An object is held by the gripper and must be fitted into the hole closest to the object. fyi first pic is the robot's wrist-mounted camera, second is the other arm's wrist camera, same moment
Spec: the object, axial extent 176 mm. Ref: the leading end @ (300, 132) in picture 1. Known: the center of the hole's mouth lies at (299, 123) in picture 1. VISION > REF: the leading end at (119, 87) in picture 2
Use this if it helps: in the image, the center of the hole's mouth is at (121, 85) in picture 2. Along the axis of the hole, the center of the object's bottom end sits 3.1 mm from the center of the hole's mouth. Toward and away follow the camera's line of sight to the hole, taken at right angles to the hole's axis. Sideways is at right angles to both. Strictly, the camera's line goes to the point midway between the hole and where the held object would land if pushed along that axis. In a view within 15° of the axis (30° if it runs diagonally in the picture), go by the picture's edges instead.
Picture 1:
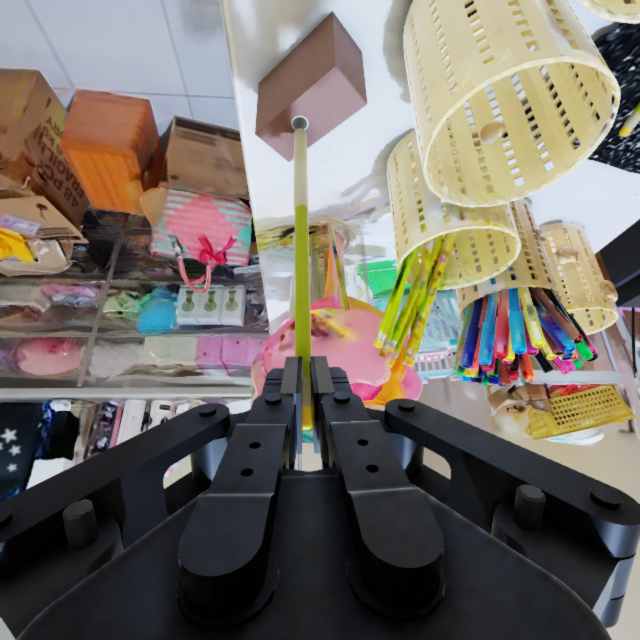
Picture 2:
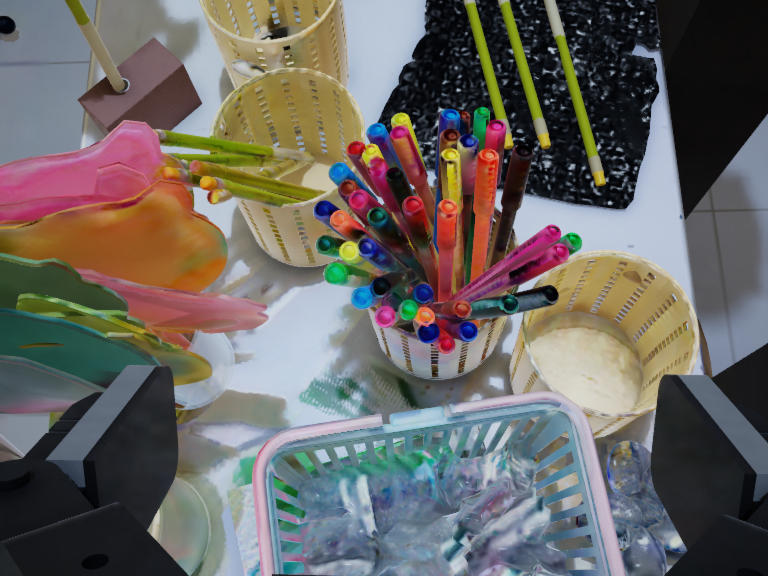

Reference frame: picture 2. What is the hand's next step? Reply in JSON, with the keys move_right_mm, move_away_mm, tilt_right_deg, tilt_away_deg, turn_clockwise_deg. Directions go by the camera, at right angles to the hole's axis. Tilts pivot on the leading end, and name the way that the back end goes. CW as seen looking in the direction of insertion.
{"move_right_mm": 1.5, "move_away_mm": 2.9, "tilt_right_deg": -3, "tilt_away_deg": -3, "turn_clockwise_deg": 0}
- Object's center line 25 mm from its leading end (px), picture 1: (300, 160)
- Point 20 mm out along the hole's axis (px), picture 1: (299, 148)
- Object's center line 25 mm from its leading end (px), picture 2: (106, 62)
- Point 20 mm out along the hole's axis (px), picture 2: (110, 67)
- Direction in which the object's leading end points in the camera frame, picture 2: [0.03, 0.38, 0.93]
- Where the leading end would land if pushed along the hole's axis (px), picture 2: (121, 90)
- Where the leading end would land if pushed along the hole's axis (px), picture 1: (300, 128)
